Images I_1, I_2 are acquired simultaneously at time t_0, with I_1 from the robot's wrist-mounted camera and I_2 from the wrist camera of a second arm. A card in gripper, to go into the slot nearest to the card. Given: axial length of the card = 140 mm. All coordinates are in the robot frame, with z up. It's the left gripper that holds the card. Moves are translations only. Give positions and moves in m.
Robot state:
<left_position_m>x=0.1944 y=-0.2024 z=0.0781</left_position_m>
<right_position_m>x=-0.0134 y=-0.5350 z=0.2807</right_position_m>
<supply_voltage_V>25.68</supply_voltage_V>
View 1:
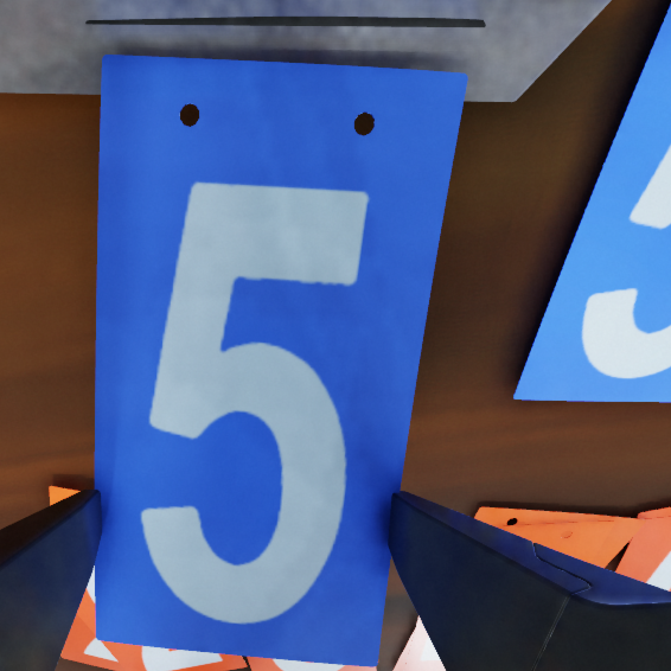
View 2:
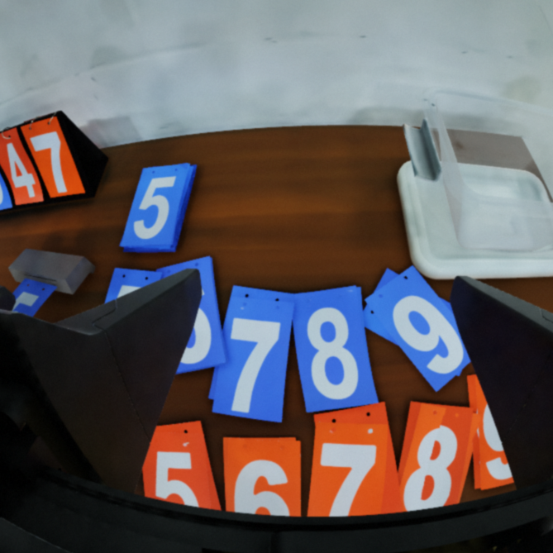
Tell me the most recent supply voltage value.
25.68 V
